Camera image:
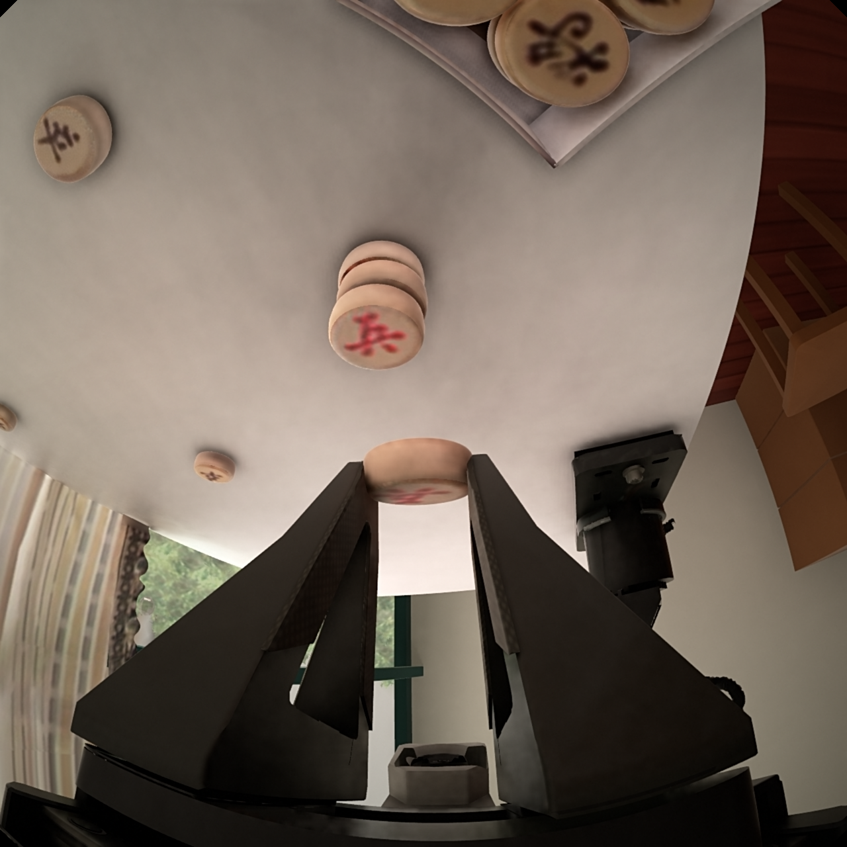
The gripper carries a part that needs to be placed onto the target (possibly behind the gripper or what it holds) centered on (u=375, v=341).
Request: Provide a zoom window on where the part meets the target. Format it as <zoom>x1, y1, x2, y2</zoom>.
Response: <zoom>230, 260, 510, 540</zoom>
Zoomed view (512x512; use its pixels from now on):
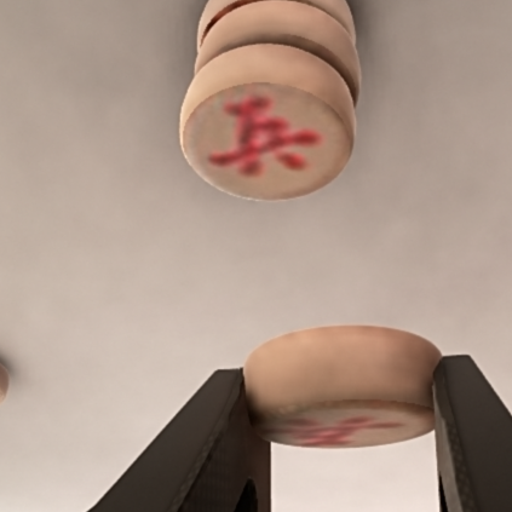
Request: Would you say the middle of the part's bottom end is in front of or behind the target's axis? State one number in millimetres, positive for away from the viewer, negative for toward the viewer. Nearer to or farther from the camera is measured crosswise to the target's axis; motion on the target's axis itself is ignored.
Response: 7
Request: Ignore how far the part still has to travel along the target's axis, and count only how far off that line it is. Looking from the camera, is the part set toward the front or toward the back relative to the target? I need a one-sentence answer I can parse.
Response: It is set toward the back.
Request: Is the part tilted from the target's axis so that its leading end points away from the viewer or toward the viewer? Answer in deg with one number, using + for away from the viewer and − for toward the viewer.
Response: -10
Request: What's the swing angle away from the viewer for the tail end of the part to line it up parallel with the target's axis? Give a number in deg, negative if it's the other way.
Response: -10
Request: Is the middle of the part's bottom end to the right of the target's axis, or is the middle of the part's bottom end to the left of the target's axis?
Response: Right
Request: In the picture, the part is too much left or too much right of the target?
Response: Too much right
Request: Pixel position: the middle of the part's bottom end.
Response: (343, 356)
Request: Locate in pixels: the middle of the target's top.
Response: (265, 149)
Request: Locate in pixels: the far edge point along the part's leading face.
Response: (336, 385)
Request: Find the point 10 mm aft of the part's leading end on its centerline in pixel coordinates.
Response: (346, 430)
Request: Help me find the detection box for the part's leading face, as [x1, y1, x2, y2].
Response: [244, 319, 441, 384]
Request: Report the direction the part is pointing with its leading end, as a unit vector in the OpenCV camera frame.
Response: [-0.04, -0.92, 0.40]
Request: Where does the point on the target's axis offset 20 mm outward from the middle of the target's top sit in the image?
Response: (256, 258)
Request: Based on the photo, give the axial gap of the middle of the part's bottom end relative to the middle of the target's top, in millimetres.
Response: 31
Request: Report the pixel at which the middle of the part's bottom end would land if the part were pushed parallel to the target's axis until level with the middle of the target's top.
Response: (342, 182)
